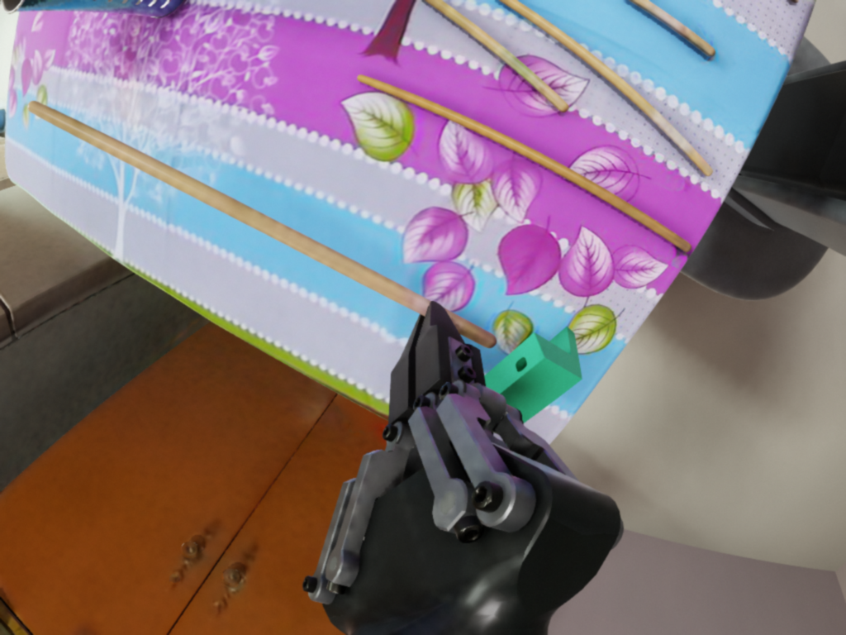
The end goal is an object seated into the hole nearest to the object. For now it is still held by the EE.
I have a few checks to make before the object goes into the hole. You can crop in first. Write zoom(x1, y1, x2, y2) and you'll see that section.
zoom(450, 270, 590, 410)
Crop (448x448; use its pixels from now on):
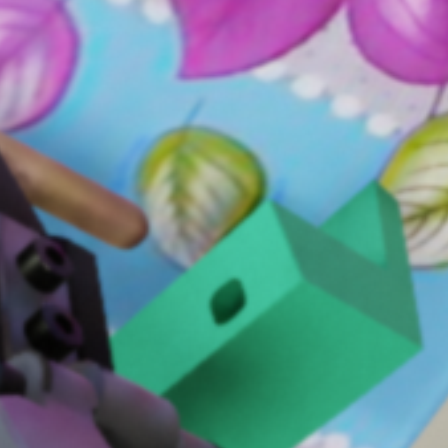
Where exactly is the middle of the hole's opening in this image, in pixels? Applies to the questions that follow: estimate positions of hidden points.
(227,301)
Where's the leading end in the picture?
(141,233)
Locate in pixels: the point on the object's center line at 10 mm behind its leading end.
(92,208)
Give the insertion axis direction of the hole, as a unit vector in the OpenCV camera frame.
[0.79, 0.41, 0.46]
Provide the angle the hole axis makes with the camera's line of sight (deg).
47.7 degrees
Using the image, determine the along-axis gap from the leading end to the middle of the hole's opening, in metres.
0.031 m
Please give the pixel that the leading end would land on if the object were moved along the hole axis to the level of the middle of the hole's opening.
(271,304)
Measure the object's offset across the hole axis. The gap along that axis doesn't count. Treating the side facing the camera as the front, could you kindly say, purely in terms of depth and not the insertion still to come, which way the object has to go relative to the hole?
Toward the back
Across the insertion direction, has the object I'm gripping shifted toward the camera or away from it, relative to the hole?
It has shifted toward the camera.
